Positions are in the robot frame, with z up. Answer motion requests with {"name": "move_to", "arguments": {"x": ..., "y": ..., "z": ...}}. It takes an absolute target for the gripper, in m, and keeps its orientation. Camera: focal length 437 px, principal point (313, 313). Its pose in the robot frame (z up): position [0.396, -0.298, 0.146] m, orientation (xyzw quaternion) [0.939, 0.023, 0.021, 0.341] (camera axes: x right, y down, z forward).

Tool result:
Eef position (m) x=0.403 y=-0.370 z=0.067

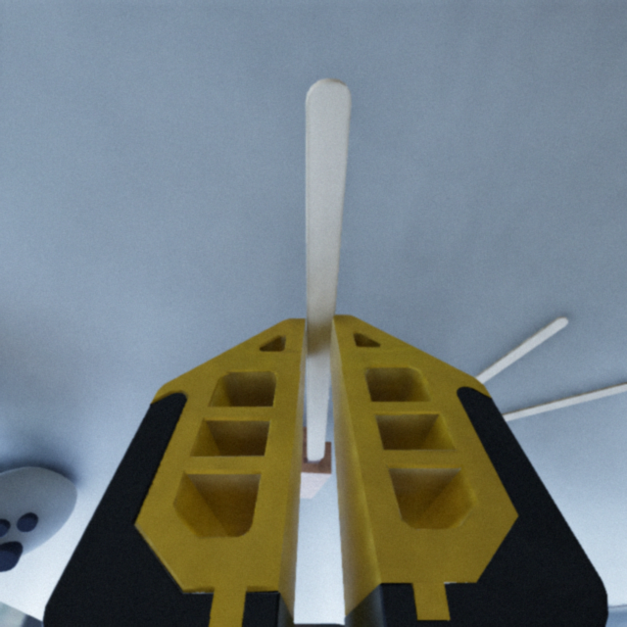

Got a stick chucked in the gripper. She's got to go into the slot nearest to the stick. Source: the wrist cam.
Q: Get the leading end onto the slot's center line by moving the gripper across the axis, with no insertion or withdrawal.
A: {"name": "move_to", "arguments": {"x": 0.403, "y": -0.370, "z": 0.067}}

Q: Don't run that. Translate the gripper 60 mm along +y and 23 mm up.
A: {"name": "move_to", "arguments": {"x": 0.403, "y": -0.310, "z": 0.090}}
